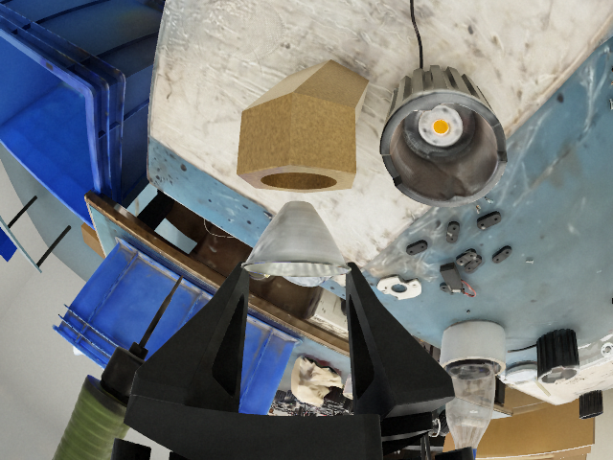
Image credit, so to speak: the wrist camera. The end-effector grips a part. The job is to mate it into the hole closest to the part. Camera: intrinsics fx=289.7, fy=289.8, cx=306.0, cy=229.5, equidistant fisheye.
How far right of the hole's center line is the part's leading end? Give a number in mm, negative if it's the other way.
+0.2
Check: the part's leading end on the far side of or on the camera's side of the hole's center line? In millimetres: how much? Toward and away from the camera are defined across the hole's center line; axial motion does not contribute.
Unclear from this view: somewhere between 8.0 mm to the camera's side and 2.0 mm to the far side. A closer look or another angle would help.
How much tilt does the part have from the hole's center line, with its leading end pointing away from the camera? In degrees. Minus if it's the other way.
+12
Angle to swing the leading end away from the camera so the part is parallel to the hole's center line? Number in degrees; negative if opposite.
-12
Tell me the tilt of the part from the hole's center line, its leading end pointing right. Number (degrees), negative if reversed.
+1
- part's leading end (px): (298, 205)
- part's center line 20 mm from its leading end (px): (296, 247)
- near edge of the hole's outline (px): (299, 172)
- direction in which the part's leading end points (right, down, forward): [0.03, -0.96, 0.27]
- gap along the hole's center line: 12.0 mm
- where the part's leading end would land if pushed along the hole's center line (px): (299, 181)
